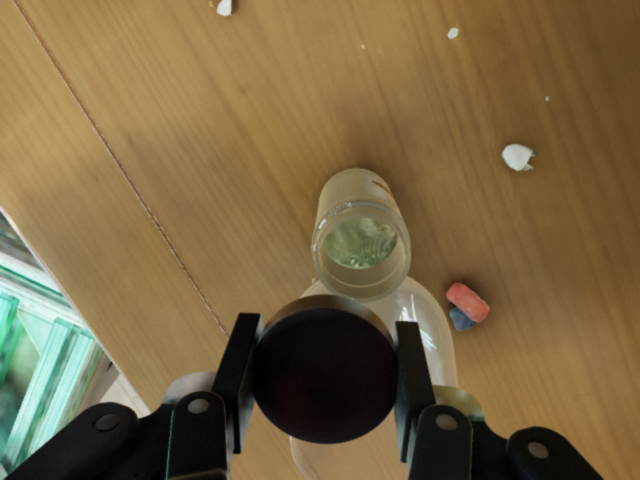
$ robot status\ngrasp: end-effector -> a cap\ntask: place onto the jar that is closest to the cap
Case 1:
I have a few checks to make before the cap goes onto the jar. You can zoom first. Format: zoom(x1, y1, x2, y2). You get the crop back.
zoom(170, 140, 470, 440)
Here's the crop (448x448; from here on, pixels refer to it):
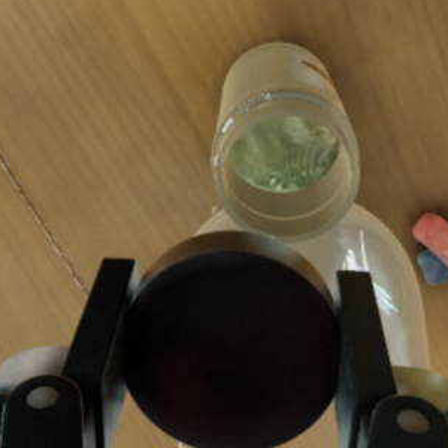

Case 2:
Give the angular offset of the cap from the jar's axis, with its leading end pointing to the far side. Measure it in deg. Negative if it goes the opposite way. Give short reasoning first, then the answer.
If it were straight, the cap would be seen about 34° from end-on
It's seen about 29° from end-on
Its back end leans 34 - 29 = 5° to the near side, so its leading end points to the far side
So: 5

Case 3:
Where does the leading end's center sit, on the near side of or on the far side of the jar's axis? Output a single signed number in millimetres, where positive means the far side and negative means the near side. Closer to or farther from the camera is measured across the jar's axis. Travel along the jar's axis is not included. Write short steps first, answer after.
Leading end at [232, 328], jar at [286, 178]
Gap along the axis ≈ 45.2 mm
Pushed straight on, it lands at [237, 232]
Its miss has a component of 52.8 px to the far side
Scale that way ≈ 3.39 px/mm
Offset = 52.8 / 3.39 = 15.6 mm
So: 15.6

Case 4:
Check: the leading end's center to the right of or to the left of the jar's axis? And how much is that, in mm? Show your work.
Leading end at [232, 328], jar at [286, 178]
Gap along the axis ≈ 45.2 mm
Pushed straight on, it lands at [237, 232]
Its miss has a component of 50.0 px left
Scale that way ≈ 3.71 px/mm
Offset = 50.0 / 3.71 = 13.5 mm
So: left, 13.5 mm

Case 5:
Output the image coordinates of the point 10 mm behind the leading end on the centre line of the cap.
[230, 353]

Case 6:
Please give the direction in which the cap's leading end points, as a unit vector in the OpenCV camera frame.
[0.05, -0.24, 0.97]
